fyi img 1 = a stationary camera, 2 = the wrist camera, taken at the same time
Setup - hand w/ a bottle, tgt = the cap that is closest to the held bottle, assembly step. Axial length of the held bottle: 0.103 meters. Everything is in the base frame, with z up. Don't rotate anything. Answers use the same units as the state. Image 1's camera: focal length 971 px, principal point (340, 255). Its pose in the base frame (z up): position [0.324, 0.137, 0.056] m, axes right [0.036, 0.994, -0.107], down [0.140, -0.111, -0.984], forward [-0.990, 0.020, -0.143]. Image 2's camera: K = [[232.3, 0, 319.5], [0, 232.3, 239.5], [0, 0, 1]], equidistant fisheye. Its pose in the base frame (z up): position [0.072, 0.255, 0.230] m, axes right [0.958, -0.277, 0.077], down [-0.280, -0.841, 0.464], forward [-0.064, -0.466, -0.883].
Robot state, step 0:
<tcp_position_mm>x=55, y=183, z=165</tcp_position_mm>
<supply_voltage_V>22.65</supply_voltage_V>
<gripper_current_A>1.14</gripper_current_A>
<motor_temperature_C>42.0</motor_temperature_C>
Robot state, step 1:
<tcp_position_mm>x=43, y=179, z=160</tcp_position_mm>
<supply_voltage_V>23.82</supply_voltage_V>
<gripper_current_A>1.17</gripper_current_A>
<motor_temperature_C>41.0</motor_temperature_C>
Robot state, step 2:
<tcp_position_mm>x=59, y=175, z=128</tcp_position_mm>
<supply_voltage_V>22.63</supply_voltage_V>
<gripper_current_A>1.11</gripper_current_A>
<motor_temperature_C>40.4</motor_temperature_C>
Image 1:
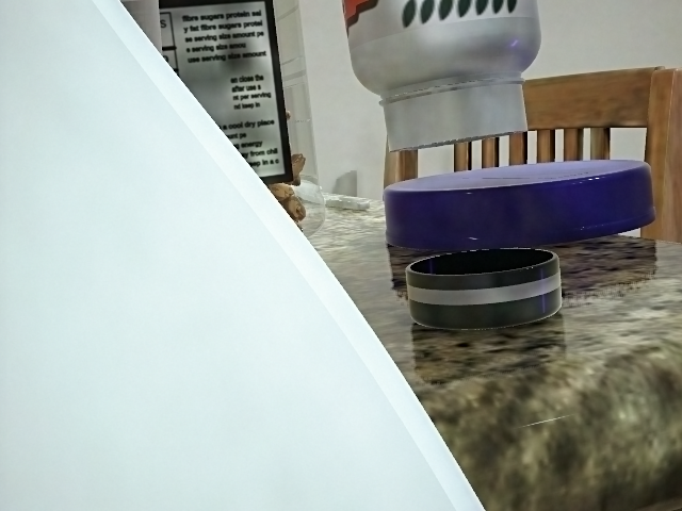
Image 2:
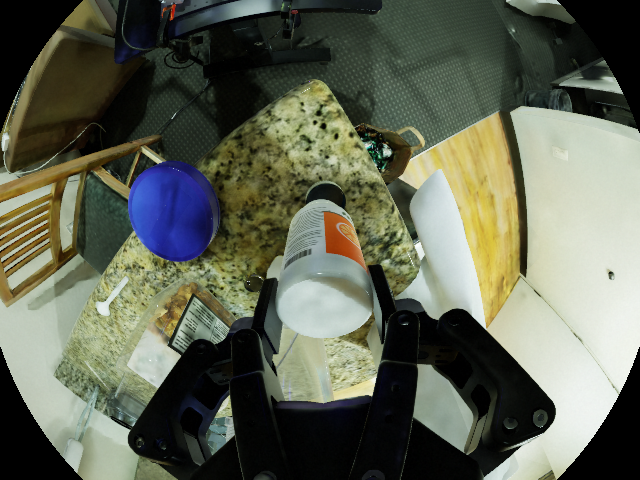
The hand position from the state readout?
x=59, y=175, z=128
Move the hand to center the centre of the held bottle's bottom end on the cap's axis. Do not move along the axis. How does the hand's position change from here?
x=8, y=2, z=0
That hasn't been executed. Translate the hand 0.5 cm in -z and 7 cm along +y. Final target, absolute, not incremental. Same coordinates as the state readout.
x=59, y=245, z=123
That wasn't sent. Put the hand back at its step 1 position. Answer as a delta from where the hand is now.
x=-16, y=4, z=32
